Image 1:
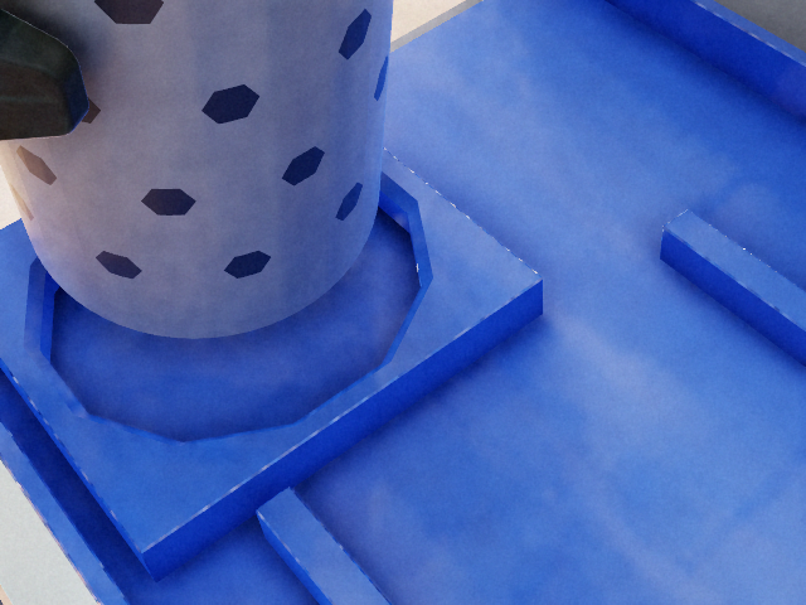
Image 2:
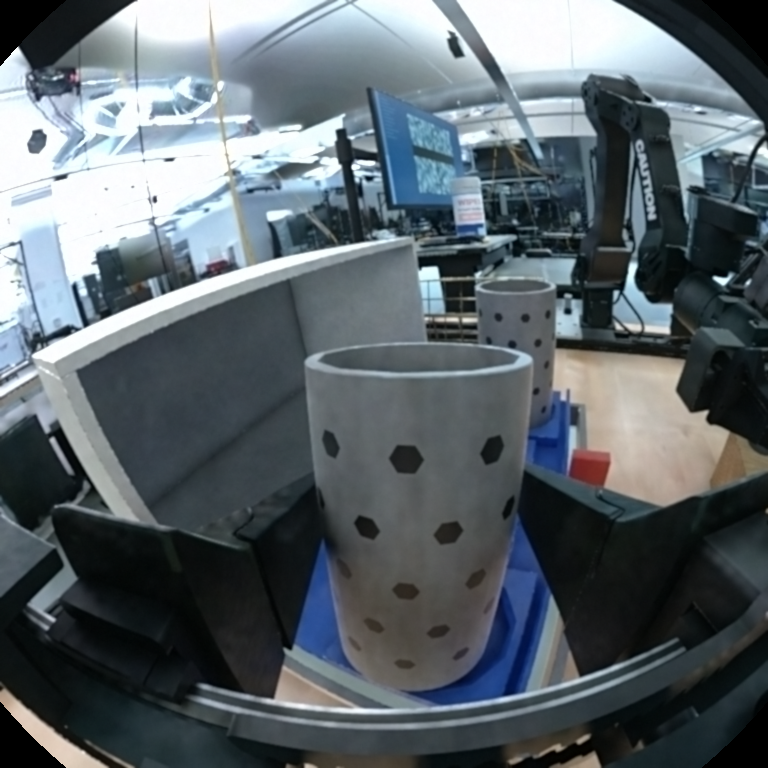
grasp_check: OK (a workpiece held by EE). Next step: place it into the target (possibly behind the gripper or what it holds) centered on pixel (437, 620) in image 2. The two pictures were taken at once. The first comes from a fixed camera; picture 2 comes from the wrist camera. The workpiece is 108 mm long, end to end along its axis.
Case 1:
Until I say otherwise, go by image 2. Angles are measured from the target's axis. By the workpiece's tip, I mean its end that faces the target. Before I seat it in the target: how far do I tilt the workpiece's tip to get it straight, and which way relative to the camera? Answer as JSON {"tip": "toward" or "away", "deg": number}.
{"tip": "away", "deg": 12.5}
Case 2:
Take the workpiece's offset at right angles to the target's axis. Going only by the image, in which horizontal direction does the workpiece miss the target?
Leftward
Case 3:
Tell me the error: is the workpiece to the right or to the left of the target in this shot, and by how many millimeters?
To the left, 10.0 millimeters
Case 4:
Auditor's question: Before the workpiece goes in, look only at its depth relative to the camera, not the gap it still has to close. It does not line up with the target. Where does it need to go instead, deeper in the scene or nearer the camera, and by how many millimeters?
Deeper in the scene, 7.1 mm
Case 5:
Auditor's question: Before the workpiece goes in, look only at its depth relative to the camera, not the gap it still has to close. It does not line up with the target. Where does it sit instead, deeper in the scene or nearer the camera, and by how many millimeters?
Nearer the camera, 7.1 mm
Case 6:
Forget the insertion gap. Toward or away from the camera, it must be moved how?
Away from the camera
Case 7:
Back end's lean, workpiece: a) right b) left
a
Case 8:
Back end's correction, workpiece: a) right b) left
b
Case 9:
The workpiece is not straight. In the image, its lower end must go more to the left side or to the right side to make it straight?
right
